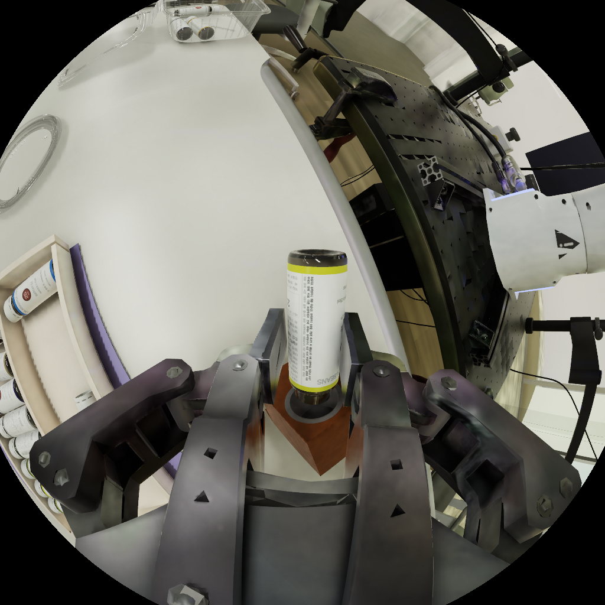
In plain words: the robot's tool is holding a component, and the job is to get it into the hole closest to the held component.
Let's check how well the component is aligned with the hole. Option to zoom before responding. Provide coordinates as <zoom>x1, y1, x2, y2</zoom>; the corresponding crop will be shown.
<zoom>180, 170, 460, 450</zoom>
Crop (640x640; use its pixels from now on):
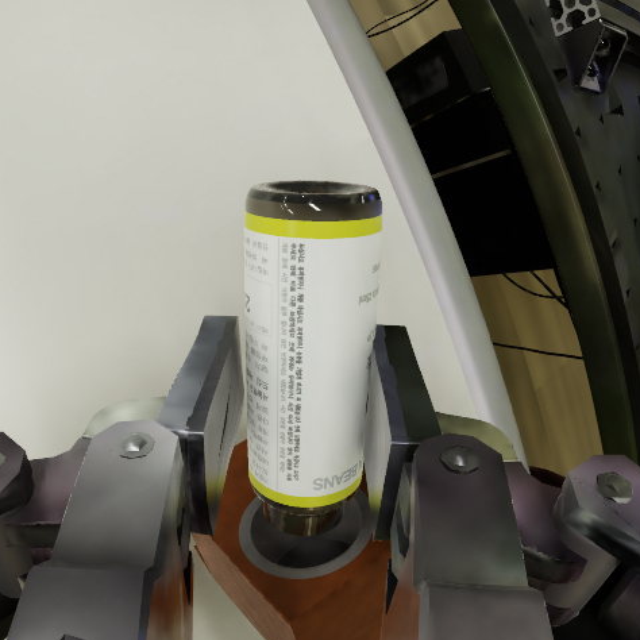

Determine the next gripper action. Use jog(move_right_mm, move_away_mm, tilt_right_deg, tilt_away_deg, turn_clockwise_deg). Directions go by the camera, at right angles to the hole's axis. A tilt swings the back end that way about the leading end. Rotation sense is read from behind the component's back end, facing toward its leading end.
jog(-0.4, 0.3, -12, -6, 0)

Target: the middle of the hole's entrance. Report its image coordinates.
(305, 522)

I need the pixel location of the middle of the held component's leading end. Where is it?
(303, 508)

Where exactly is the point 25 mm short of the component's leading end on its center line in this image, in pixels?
(307, 415)

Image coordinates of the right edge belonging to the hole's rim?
(360, 508)

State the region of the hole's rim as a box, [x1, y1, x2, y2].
[250, 482, 361, 568]

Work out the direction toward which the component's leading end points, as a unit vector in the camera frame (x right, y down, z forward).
[-0.01, 0.95, 0.33]

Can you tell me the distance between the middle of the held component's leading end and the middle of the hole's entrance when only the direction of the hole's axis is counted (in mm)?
5

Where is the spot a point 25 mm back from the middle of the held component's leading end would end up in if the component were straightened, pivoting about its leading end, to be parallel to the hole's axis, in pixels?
(283, 426)

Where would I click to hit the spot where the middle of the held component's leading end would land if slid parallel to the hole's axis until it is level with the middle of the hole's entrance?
(307, 523)

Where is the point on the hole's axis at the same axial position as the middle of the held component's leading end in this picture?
(301, 507)
